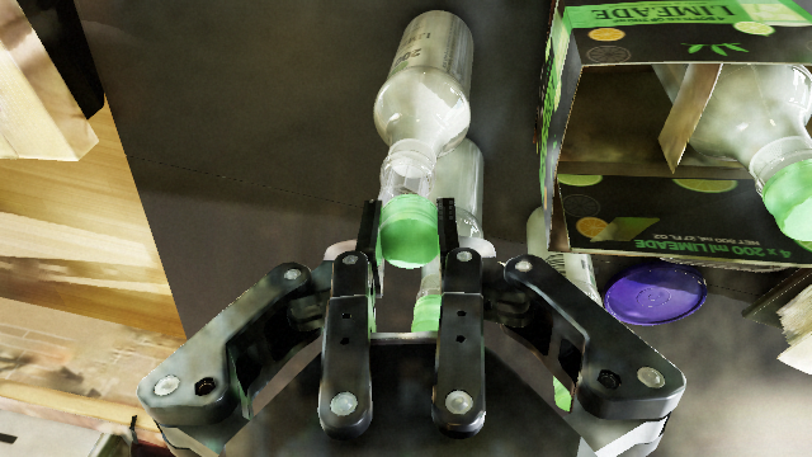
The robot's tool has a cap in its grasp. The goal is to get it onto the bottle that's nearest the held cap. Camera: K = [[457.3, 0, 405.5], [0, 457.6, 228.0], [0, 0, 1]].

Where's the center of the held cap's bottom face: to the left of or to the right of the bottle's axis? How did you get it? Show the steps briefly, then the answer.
Leading end at (409, 218), bottle at (401, 202)
Gap along the axis ≈ 3.6 mm
Pushed straight on, it lands at (410, 213)
Its miss has a component of 10.9 px to the right
Scale that way ≈ 2.38 px/mm
Offset = 10.9 / 2.38 = 4.6 mm
=> right
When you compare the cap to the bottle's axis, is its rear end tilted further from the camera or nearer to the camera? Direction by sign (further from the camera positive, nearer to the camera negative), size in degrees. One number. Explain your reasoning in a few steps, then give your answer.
Leading end at (409, 218)
10 mm back along its center line: (409, 233)
If it were straight, that would be at (406, 235)
The difference has a component of 2.6 px nearer to the camera
At about 1.74 px/mm, that's 2.6 / 1.74 = 1.5 mm
Its rear end leans asin(1.5 / 10) = 9° that way, so its leading end points further from the camera
=> -9
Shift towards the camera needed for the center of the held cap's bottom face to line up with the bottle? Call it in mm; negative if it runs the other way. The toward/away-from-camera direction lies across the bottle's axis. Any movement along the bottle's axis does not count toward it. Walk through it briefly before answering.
Leading end at (409, 218), bottle at (401, 202)
Gap along the axis ≈ 3.6 mm
Pushed straight on, it lands at (410, 213)
Its miss has a component of 8.3 px further from the camera
Scale that way ≈ 1.76 px/mm
Offset = 8.3 / 1.76 = 4.7 mm
=> +4.7
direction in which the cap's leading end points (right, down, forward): [0.01, -0.60, 0.80]
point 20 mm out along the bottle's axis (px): (394, 236)
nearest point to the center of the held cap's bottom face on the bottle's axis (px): (400, 208)
